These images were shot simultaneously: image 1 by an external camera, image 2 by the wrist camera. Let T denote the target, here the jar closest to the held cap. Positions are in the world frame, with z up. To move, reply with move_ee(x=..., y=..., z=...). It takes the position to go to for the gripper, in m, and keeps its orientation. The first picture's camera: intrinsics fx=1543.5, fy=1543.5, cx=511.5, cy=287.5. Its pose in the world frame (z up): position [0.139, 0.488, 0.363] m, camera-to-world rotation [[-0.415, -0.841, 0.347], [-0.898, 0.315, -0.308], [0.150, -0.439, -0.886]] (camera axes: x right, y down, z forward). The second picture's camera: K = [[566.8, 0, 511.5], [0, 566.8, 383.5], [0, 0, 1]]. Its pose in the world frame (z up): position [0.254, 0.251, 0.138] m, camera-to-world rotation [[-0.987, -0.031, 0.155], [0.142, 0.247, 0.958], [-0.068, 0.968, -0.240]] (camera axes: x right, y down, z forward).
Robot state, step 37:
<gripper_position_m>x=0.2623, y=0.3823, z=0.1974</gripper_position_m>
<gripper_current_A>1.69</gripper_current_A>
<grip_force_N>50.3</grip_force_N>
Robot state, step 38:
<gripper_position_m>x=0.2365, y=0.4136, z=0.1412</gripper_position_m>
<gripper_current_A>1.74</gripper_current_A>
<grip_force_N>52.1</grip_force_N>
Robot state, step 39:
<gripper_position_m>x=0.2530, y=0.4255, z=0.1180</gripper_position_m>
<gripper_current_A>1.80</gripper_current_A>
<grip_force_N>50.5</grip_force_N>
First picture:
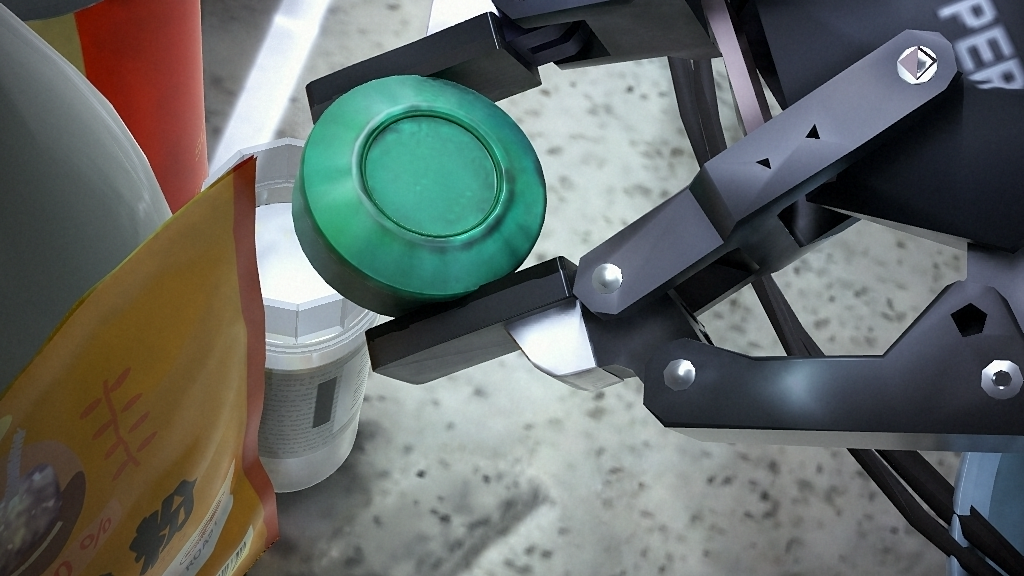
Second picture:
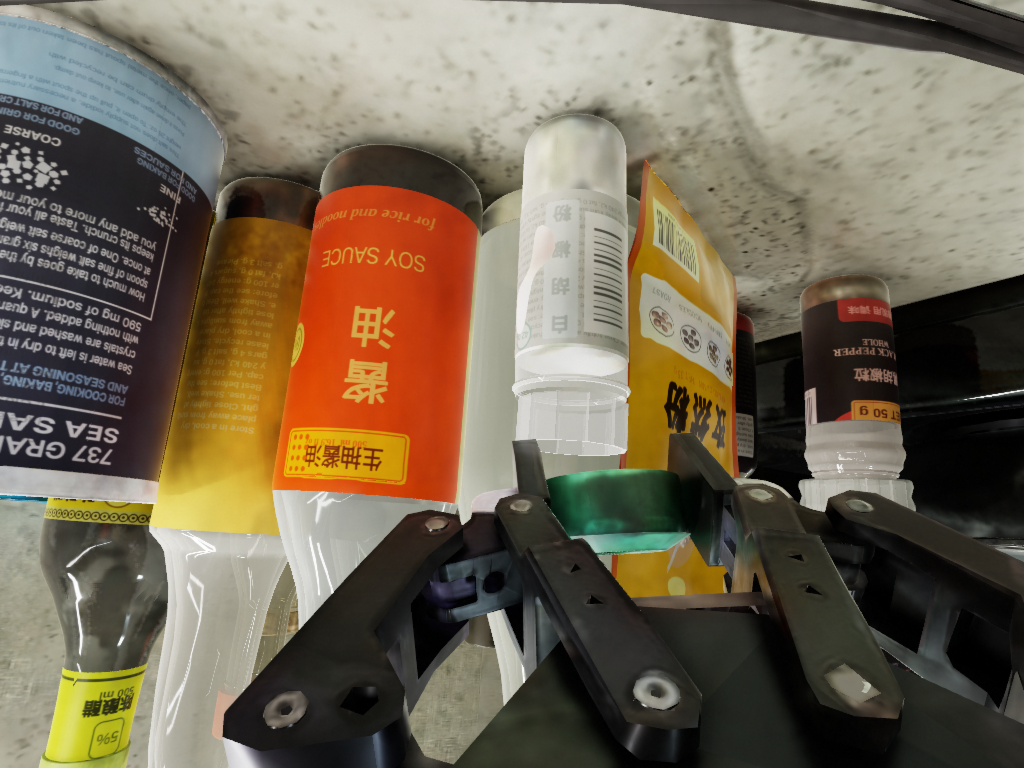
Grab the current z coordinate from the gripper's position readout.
0.1180 m

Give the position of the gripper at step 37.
x=0.2623, y=0.3823, z=0.1974

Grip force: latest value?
50.5 N
